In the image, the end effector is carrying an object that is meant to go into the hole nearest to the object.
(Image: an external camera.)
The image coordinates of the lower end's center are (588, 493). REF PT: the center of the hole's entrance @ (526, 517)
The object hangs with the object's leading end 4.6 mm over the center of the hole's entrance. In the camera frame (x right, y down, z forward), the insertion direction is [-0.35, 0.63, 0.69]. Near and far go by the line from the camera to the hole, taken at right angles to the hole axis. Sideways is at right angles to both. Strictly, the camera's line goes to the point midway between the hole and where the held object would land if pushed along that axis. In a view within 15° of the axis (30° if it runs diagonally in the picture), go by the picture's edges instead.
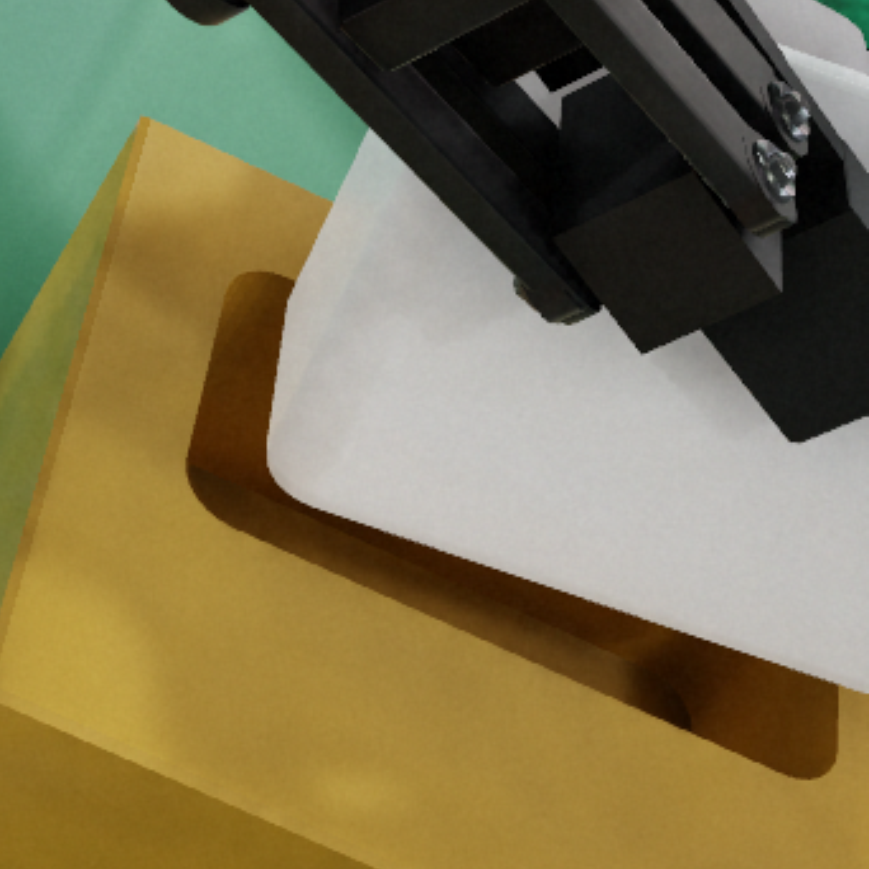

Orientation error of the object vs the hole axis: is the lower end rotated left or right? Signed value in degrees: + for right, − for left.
7

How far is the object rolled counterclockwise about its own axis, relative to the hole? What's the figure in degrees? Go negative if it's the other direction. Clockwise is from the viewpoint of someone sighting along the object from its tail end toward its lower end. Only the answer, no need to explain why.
1

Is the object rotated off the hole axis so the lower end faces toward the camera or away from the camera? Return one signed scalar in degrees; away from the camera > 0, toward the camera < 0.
-1

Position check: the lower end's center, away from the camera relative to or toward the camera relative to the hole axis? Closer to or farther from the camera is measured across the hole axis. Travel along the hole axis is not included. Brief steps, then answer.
Lower end at (588, 493), hole at (526, 517)
Gap along the axis ≈ 4.6 mm
Pushed straight in, it lands at (562, 525)
Its miss has a component of 15.6 px away from the camera
Scale that way ≈ 7.07 px/mm
Offset = 15.6 / 7.07 = 2.2 mm
Final answer: away
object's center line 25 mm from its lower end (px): (711, 283)
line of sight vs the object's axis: 53°
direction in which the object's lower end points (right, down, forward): [-0.27, 0.71, 0.65]
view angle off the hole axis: 51°
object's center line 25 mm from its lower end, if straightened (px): (740, 306)
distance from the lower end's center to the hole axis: 3.6 mm
